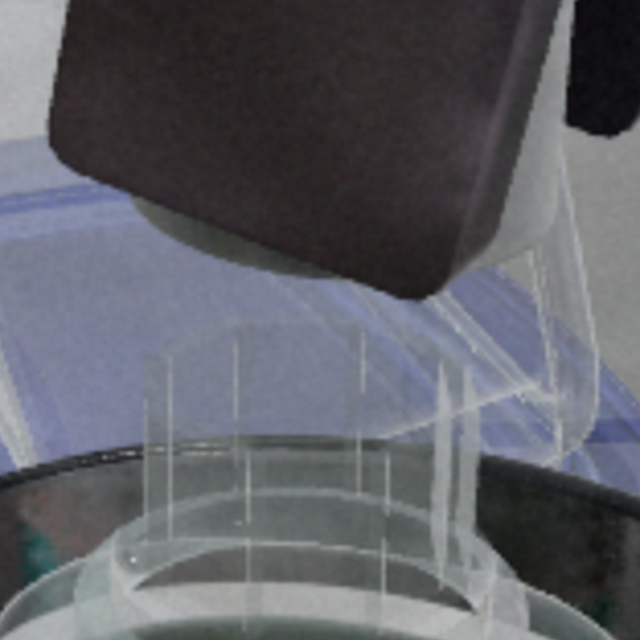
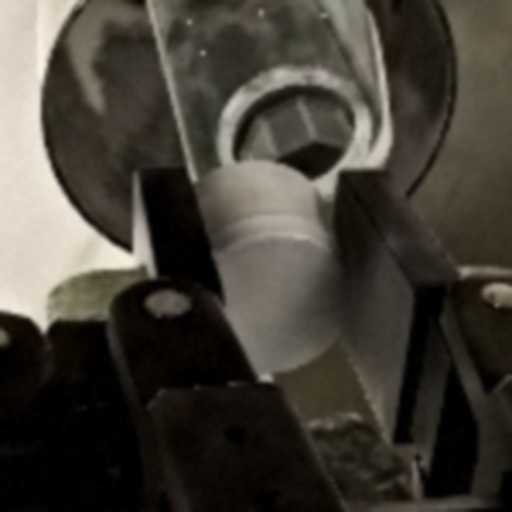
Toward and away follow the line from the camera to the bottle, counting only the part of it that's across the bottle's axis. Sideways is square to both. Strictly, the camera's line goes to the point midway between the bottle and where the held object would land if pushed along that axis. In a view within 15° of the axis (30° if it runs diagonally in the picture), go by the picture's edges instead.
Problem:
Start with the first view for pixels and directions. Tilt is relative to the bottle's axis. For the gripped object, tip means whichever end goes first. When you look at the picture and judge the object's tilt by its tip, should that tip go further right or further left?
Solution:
The tip should go further right.

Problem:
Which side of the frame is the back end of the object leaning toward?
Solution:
Right

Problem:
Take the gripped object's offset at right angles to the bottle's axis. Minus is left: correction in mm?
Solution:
-1.2 mm

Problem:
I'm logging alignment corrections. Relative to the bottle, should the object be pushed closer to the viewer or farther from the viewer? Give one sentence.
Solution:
It should be pushed closer to the viewer.
